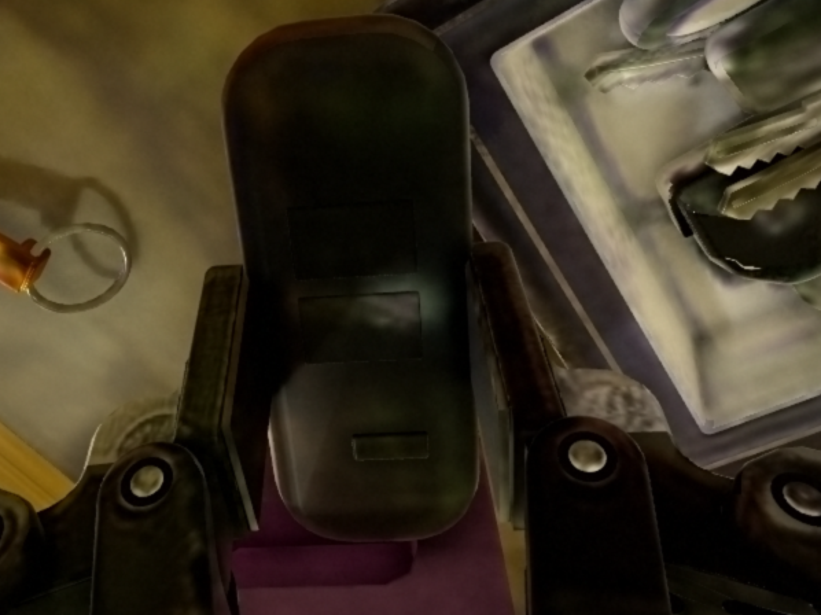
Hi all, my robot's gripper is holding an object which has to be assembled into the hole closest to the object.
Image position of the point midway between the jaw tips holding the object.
(360, 296)

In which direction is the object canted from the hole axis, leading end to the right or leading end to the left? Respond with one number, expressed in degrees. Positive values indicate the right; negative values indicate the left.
-1

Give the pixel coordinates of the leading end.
(381, 526)

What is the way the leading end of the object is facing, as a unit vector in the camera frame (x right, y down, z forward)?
[0.11, 0.93, 0.36]

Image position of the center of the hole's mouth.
(304, 541)

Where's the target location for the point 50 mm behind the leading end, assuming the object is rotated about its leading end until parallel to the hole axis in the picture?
(356, 309)

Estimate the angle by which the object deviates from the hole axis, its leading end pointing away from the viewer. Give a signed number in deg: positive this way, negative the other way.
-6

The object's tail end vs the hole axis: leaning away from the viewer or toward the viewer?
away

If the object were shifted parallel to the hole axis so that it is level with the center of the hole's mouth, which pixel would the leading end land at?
(382, 535)

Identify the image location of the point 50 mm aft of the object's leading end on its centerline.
(359, 289)

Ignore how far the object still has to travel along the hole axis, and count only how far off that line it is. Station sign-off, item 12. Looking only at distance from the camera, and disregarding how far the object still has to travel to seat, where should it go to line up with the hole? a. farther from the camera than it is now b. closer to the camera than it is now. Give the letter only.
a
